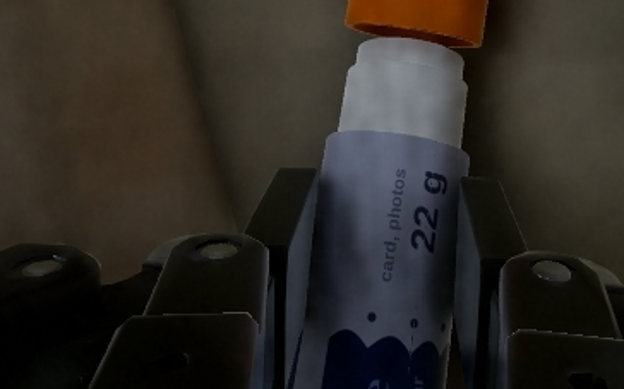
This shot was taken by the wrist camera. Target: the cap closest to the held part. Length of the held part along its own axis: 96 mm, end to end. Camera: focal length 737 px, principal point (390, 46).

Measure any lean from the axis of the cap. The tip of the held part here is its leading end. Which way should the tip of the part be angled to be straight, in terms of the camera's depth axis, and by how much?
Toward the camera, 14.8°
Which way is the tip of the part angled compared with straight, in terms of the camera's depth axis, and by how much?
Away from the camera, 14.8°
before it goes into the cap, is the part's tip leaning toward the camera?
no
